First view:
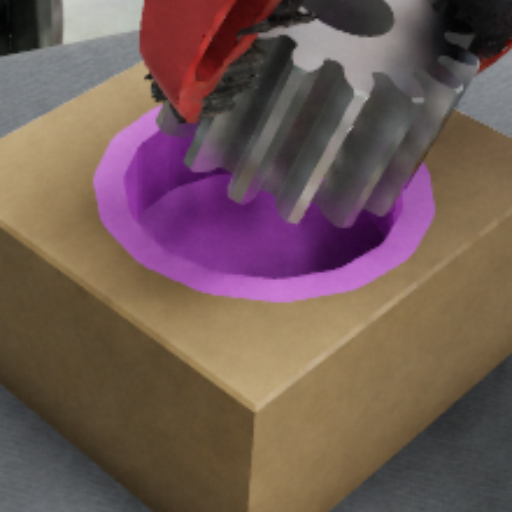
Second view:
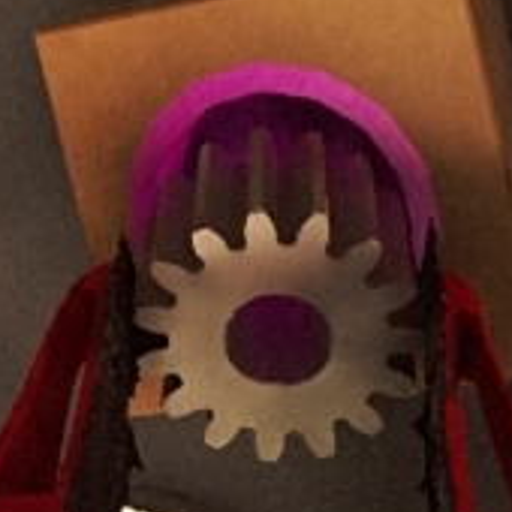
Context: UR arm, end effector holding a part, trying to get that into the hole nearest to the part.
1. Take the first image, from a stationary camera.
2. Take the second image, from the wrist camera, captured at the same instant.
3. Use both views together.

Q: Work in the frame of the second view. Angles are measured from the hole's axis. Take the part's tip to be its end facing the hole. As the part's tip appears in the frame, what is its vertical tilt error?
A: Tip tilted up
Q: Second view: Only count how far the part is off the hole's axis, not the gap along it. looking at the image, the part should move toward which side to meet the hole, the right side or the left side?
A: the left side
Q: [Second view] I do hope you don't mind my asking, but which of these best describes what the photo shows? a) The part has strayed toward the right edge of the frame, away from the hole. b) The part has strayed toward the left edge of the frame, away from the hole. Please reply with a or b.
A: a
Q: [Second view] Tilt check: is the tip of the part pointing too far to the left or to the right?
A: left
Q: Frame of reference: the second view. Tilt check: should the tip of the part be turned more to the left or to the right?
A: right
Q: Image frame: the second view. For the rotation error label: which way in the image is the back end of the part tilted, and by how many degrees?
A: Right, 14°
